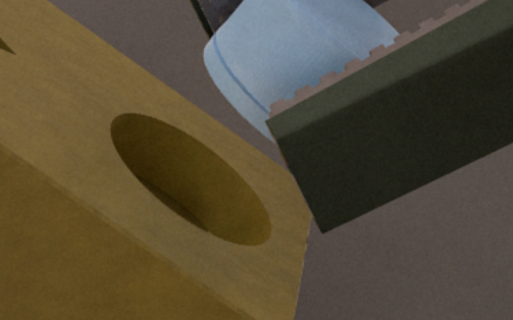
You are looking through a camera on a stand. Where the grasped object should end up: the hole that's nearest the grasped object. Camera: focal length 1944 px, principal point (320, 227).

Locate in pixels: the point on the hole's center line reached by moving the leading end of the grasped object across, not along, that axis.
(261, 88)
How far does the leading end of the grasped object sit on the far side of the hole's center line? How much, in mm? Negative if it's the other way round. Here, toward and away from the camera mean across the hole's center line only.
-2.2
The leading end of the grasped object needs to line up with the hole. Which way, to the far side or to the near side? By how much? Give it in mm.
far side, 2.2 mm
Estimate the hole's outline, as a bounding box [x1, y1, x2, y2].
[110, 113, 271, 245]
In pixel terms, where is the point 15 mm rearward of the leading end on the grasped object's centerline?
(339, 39)
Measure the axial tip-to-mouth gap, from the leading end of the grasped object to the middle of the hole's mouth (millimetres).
19.6 mm
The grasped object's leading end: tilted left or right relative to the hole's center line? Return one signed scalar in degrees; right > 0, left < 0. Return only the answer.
-1
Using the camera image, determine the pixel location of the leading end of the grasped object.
(281, 109)
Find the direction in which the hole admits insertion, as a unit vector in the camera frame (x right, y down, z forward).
[-0.59, 0.73, 0.35]
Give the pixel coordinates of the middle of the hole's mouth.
(192, 178)
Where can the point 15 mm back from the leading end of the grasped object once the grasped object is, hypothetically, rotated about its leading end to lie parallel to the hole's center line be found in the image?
(337, 38)
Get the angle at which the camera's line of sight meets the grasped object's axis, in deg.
72°
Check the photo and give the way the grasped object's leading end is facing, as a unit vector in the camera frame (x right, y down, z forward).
[-0.61, 0.71, 0.34]
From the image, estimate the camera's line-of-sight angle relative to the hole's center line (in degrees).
69°
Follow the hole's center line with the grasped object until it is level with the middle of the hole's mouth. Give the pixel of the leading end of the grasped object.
(210, 199)
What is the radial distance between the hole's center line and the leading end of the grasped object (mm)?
5.0 mm
